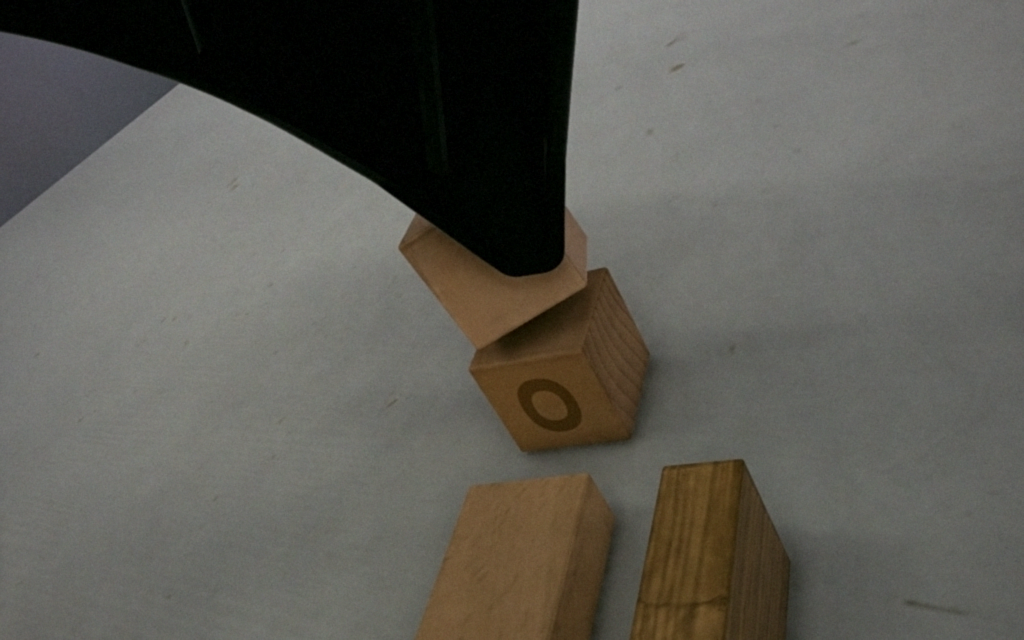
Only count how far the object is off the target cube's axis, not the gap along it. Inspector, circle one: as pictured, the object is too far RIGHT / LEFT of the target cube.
Right

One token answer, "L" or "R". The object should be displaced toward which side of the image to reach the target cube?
L

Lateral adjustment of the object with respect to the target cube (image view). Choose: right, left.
Left

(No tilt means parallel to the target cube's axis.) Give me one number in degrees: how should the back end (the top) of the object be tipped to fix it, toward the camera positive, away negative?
+13°

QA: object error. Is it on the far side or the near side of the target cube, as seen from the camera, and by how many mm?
Far side, 1.2 mm

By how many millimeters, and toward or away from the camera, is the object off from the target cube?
1.2 mm away from the camera.

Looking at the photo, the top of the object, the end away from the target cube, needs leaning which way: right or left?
right

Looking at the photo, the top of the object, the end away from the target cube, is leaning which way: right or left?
left

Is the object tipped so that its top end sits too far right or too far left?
left
